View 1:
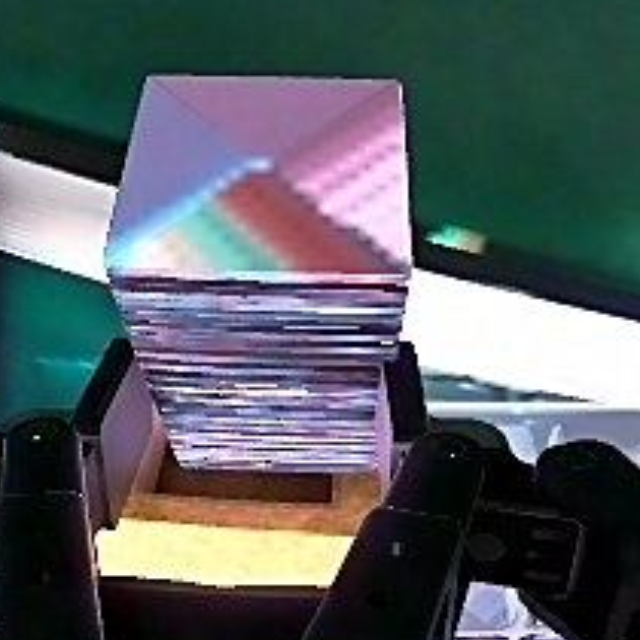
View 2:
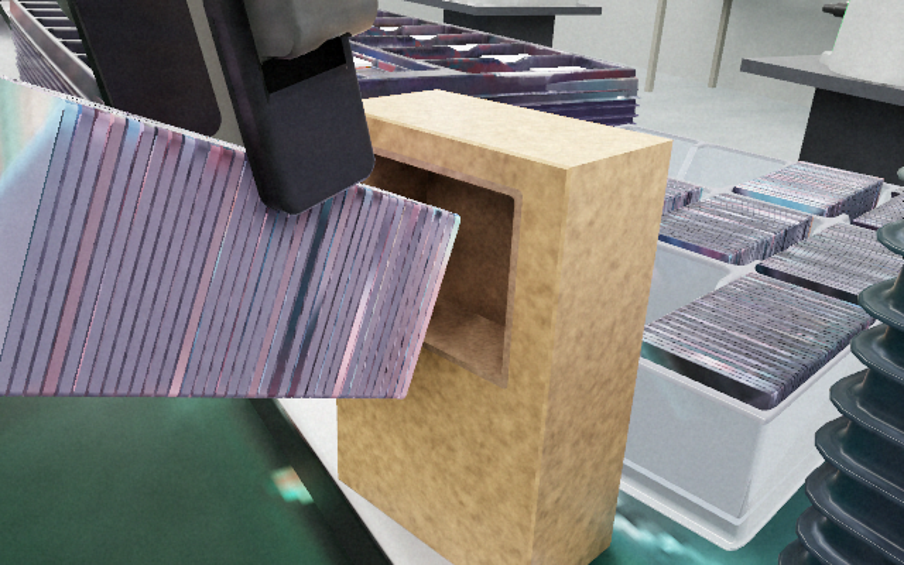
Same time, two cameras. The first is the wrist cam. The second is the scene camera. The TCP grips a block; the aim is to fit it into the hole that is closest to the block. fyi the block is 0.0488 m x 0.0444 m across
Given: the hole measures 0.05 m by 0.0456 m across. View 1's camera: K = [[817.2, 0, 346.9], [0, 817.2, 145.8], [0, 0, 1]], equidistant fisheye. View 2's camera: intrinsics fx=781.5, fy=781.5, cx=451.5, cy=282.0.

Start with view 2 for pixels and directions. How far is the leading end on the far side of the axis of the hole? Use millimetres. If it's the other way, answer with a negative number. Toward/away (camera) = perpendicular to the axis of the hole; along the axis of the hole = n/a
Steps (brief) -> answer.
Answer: View 2: leading end at (364, 278), hole at (430, 261)
View 1: leading end at (280, 391), hole at (238, 435)
Let g be the gap along the axis, d the offset away from view 2's camera, and s the offset downward in view 2
s ≈ -1.2 mm
In view 2 it looks 16.9 mm out along the axis: 0.76 g + 0.65 d = 16.9
In view 1 it looks 11.5 mm across the axis (right is positive): 0.94 d - 0.35 s = 11.5
Solving: g = 12.2 mm, d = 11.8 mm
Answer: 11.8
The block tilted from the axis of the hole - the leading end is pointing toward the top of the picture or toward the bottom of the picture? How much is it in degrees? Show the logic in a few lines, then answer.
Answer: Leading end at (364, 278)
50 mm back along its center line: (183, 248)
If it were straight, that would be at (175, 341)
The difference has a component of 84.3 px toward the top of the picture
At about 4.97 px/mm, that's 84.3 / 4.97 = 17.0 mm
Its back end leans asin(17.0 / 50) = 20° that way, so its leading end points toward the bottom of the picture
Answer: 20° down
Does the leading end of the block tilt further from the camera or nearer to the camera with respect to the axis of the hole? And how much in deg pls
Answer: 11° further
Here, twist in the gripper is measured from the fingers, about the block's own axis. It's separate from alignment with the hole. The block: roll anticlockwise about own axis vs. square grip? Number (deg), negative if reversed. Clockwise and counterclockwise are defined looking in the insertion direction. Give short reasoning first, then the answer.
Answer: Across its leading end, its midline runs from (339, 363) to (390, 192)
Square in the fingers, that would run from (339, 363) to (389, 192)
So it's rolled about 0°
Answer: 0
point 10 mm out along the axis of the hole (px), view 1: (237, 408)
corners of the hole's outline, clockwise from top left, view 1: (161, 374), (335, 383), (332, 504), (128, 491)
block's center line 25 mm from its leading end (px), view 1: (276, 345)
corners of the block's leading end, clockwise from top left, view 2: (328, 172), (462, 216), (405, 400), (282, 331)
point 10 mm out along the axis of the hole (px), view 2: (400, 271)
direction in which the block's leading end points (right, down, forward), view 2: [0.63, 0.12, 0.77]
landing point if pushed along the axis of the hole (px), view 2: (400, 266)
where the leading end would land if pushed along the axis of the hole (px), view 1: (281, 425)
